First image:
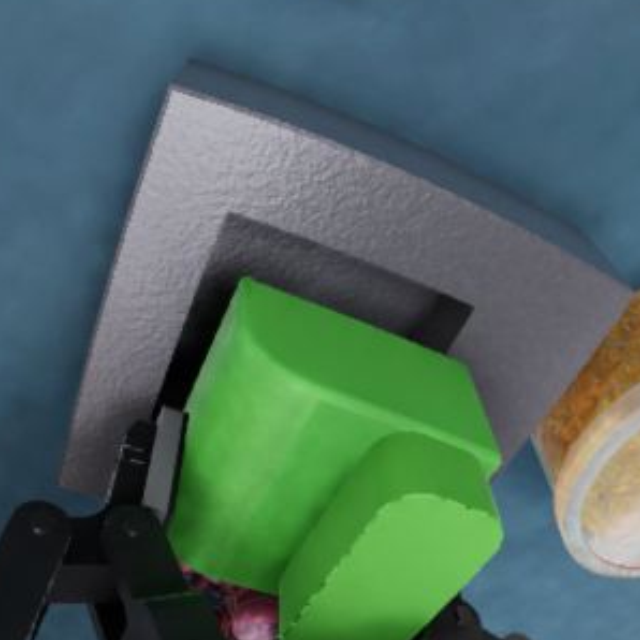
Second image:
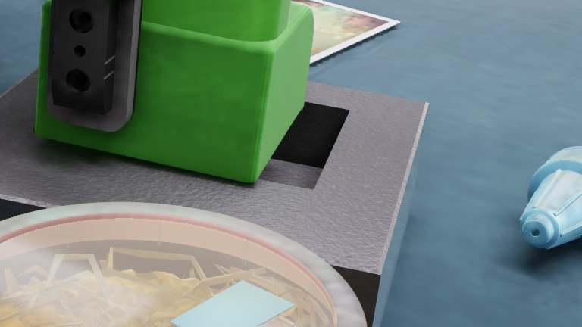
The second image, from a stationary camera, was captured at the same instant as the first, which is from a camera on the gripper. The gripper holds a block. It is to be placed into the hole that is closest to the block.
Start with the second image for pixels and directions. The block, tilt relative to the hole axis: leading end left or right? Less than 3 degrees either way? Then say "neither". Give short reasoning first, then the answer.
Leading end at (176, 122)
30 mm back along its center line: (187, 23)
If it were straight, that would be at (185, 23)
The difference has a component of 2.4 px right
At about 3.56 px/mm, that's 2.4 / 3.56 = 0.7 mm
Its back end leans asin(0.7 / 30) = 1° that way, so its leading end points left
So: neither
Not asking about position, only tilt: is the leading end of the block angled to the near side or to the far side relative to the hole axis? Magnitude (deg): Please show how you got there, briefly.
If it were straight, the block would be seen about 68° from end-on
It's seen about 68° from end-on
Its back end leans 68 - 68 = 0°
So: 0 degrees
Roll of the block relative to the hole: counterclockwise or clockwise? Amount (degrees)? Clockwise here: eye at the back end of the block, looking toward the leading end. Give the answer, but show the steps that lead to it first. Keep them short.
Across its leading end, its midline runs from (75, 100) to (280, 144)
Matched to the hole, that would run from (75, 100) to (281, 143)
So it's rolled about 1° clockwise
So: 1 degree clockwise
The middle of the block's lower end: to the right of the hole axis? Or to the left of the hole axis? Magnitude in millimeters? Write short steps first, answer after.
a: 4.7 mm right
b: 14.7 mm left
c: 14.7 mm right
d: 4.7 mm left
Leading end at (176, 122), hole at (226, 126)
Gap along the axis ≈ 1.5 mm
Pushed straight in, it lands at (176, 126)
Its miss has a component of 50.1 px left
Scale that way ≈ 3.4 px/mm
Offset = 50.1 / 3.4 = 14.7 mm
So: b
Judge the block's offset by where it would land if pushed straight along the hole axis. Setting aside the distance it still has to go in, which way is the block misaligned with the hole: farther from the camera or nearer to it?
Nearer
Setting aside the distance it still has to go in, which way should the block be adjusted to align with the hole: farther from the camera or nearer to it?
Farther
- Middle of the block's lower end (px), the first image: (309, 414)
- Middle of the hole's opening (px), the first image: (304, 364)
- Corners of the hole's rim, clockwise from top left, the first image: (227, 210), (475, 307), (360, 482), (149, 420)
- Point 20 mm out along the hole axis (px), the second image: (233, 63)
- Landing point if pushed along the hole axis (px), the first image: (309, 411)
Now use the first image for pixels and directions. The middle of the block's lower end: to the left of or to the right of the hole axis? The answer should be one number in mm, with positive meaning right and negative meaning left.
0.2
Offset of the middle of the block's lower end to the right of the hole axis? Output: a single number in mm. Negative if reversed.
0.2
